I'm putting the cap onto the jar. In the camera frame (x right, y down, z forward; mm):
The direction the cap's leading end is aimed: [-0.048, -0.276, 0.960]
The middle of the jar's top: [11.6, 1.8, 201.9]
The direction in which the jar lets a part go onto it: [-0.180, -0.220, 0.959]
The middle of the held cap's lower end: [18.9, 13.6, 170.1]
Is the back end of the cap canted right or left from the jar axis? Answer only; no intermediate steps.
left
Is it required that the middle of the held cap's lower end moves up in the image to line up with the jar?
yes
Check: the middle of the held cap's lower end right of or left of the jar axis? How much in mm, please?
right, 1 mm
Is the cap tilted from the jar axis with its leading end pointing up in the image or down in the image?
up
